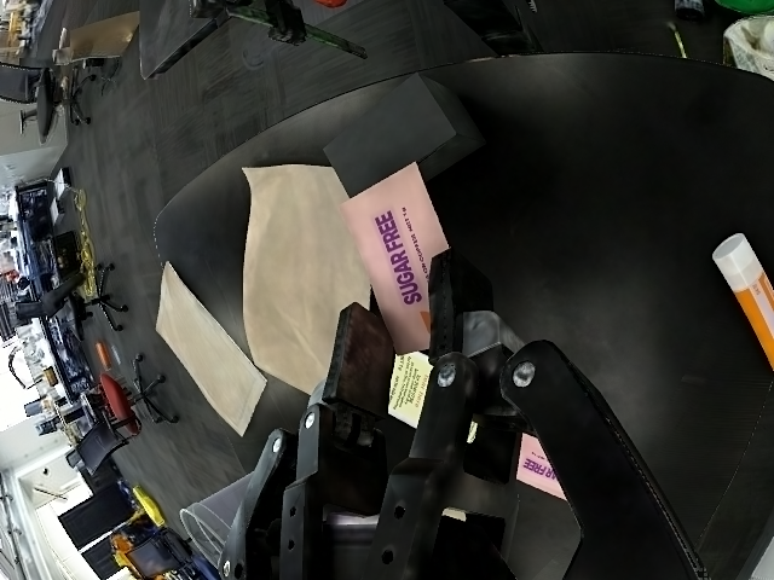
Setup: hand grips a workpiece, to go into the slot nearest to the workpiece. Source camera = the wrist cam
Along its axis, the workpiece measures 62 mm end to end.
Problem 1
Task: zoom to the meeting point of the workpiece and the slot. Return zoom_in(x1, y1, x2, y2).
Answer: zoom_in(230, 110, 520, 400)
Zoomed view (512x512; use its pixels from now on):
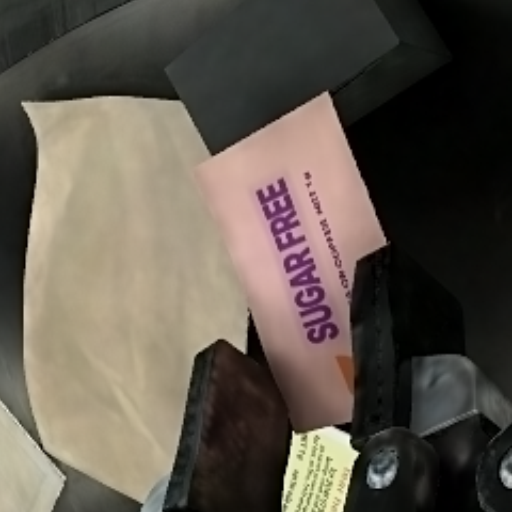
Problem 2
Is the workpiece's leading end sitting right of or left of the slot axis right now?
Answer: left
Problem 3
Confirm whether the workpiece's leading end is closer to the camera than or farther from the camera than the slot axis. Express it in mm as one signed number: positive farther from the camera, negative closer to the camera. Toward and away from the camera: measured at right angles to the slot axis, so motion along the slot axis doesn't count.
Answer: -25
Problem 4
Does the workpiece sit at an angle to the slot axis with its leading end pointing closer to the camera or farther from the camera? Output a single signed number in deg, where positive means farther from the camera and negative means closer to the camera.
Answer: 2
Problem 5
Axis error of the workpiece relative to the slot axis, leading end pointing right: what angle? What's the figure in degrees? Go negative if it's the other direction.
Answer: 7
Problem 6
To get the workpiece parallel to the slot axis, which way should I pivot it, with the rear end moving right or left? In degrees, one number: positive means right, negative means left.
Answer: 7
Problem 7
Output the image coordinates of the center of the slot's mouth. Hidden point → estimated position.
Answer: (310, 110)
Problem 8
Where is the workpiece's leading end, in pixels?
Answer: (256, 130)
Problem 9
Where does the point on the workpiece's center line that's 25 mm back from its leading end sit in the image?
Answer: (301, 246)
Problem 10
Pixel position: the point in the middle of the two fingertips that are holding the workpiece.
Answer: (319, 325)
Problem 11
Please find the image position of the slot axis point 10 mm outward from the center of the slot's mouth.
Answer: (331, 146)
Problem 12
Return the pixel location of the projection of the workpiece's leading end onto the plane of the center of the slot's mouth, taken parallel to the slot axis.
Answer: (246, 111)
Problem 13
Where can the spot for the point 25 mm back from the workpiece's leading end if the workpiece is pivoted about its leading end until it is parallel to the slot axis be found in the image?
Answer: (316, 239)
